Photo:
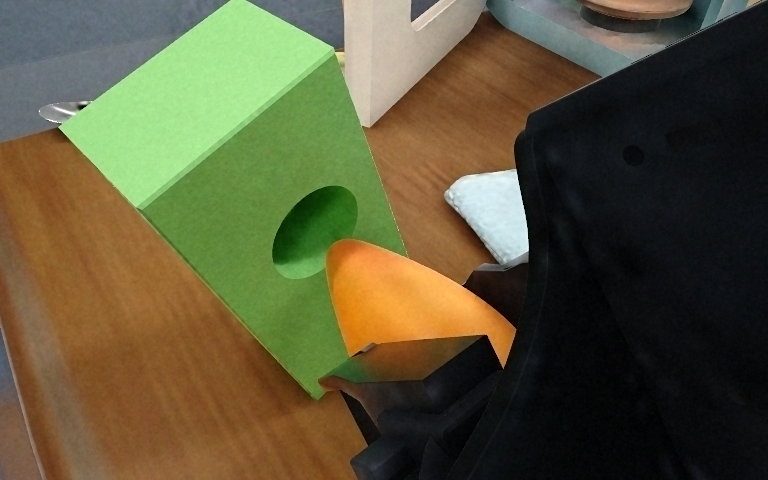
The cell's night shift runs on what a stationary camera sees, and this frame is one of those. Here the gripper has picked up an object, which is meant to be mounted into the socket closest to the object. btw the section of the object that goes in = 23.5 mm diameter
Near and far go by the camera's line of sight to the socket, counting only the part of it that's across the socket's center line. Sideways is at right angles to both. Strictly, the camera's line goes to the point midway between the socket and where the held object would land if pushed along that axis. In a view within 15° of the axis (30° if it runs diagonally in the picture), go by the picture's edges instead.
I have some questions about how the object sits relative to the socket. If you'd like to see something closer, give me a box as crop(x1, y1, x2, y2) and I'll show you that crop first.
crop(200, 120, 480, 400)
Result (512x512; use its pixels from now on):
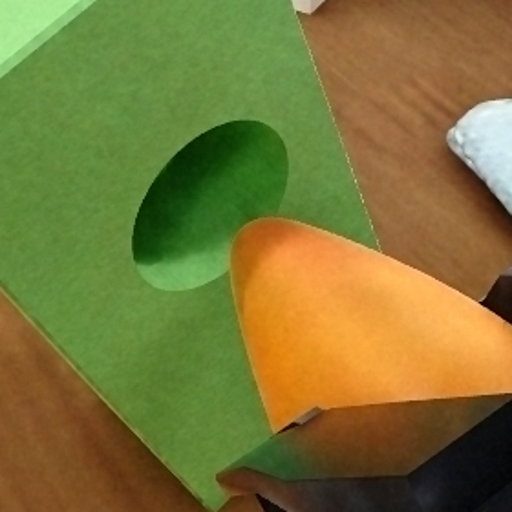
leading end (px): (246, 230)
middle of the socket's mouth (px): (214, 207)
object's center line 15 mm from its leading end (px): (315, 309)
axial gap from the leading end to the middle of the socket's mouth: 0.40 cm
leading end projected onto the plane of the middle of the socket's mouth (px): (226, 214)

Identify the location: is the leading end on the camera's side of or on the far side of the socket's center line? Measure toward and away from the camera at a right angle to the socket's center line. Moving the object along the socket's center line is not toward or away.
far side

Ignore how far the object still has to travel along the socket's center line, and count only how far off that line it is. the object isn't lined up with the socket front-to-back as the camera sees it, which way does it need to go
forward, toward the camera
